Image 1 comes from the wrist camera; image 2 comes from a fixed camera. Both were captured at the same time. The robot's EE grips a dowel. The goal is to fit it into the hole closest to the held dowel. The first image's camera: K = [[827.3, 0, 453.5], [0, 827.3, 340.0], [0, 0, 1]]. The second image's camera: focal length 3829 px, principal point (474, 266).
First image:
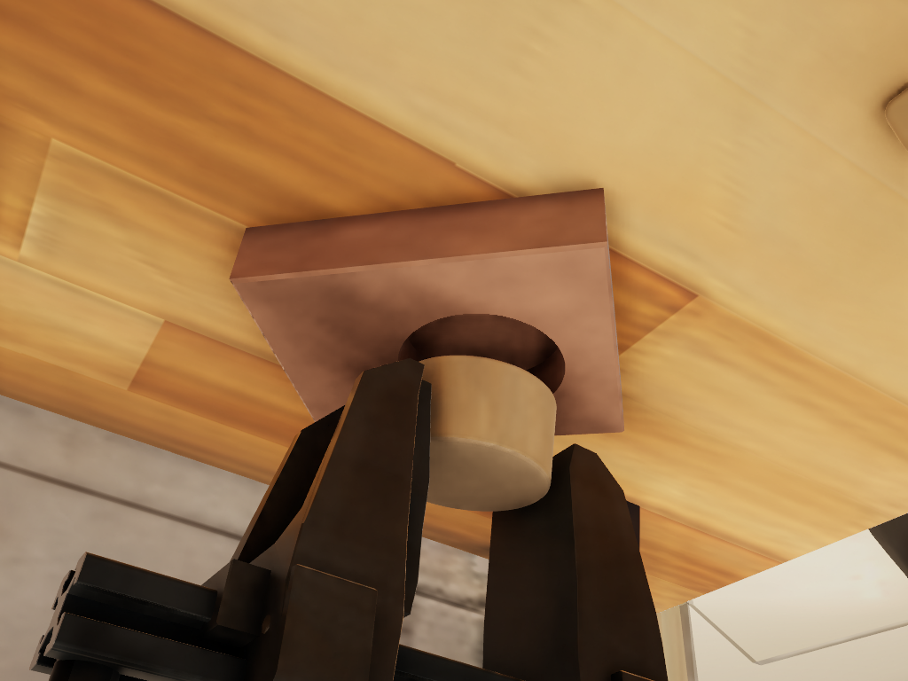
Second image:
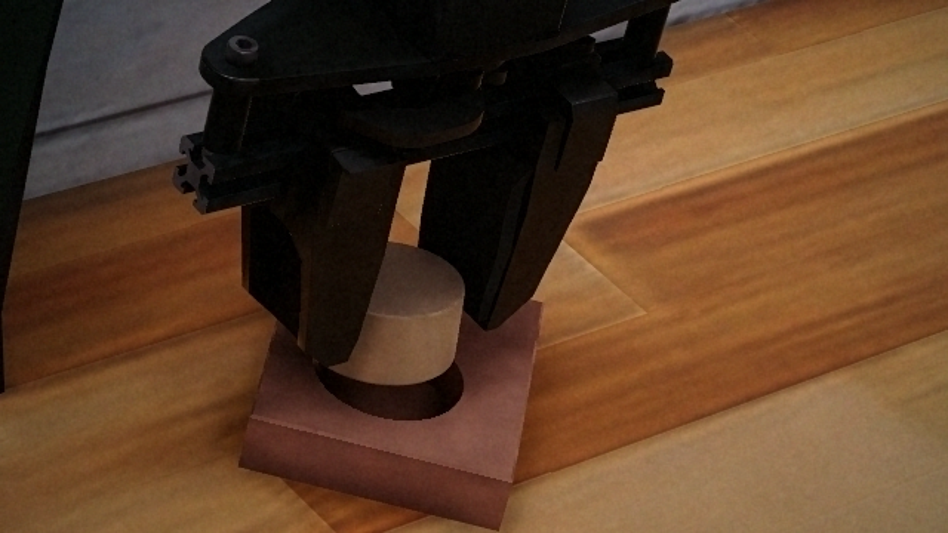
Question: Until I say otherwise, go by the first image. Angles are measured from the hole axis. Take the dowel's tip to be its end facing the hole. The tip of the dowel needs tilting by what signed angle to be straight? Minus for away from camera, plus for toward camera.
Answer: -6°
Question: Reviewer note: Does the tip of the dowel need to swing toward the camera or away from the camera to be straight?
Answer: The tip needs to swing 6° away from the camera.
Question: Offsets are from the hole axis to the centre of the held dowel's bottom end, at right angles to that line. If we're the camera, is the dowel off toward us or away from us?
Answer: away from us
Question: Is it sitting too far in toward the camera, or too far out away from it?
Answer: Too far out away from it
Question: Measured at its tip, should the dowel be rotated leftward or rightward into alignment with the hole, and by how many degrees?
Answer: Leftward, 4°
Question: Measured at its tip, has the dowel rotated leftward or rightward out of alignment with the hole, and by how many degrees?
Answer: Rightward, 4°
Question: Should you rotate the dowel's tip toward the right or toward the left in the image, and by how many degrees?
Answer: Toward the left, 4°
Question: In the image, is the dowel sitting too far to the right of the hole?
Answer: No
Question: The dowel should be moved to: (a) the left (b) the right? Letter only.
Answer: b
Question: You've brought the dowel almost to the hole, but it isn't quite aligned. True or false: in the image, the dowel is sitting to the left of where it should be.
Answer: True
